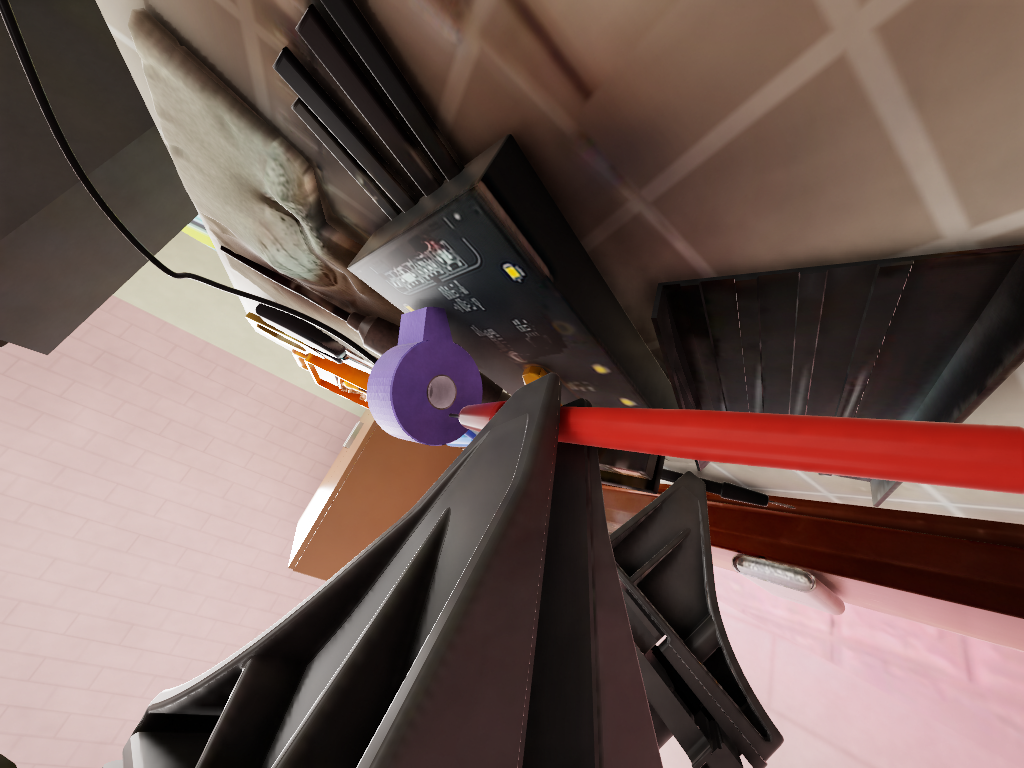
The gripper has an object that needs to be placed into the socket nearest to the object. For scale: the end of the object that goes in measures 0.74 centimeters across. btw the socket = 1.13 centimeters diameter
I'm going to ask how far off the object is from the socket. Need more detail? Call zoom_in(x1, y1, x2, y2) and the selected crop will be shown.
zoom_in(400, 340, 530, 470)
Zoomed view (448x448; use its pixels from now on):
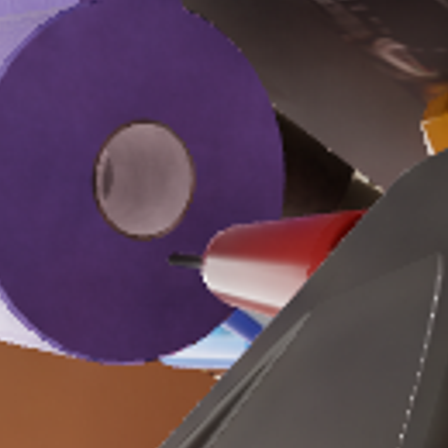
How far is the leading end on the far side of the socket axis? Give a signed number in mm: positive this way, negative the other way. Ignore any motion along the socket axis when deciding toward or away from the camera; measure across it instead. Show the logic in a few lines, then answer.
Leading end at (167, 259), socket at (145, 179)
Gap along the axis ≈ 1.8 mm
Pushed straight in, it lands at (158, 258)
Its miss has a component of 19.2 px away from the camera
Scale that way ≈ 8.3 px/mm
Offset = 19.2 / 8.3 = 2.3 mm
Answer: 2.3
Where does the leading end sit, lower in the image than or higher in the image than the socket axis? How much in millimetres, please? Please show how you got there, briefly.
Leading end at (167, 259), socket at (145, 179)
Gap along the axis ≈ 1.8 mm
Pushed straight in, it lands at (158, 258)
Its miss has a component of 77.7 px down in the image
Scale that way ≈ 9.84 px/mm
Offset = 77.7 / 9.84 = 7.9 mm
Answer: 7.9 mm lower
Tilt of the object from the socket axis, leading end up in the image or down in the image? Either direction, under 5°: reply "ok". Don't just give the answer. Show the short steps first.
Leading end at (167, 259)
20 mm back along its center line: (270, 267)
If it were straight, that would be at (297, 274)
The difference has a component of 5.4 px up in the image
At about 11.36 px/mm, that's 5.4 / 11.36 = 0.5 mm
Its rear end leans asin(0.5 / 20) = 1° that way, so its leading end points down in the image
Answer: ok
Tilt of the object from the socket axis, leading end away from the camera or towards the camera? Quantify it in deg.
8° away
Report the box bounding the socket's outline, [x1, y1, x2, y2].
[96, 123, 191, 235]
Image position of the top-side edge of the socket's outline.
(150, 124)
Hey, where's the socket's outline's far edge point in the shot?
(191, 184)
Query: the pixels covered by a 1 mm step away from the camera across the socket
8.4
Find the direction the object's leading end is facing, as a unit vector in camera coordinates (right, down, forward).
[-0.60, 0.04, 0.80]
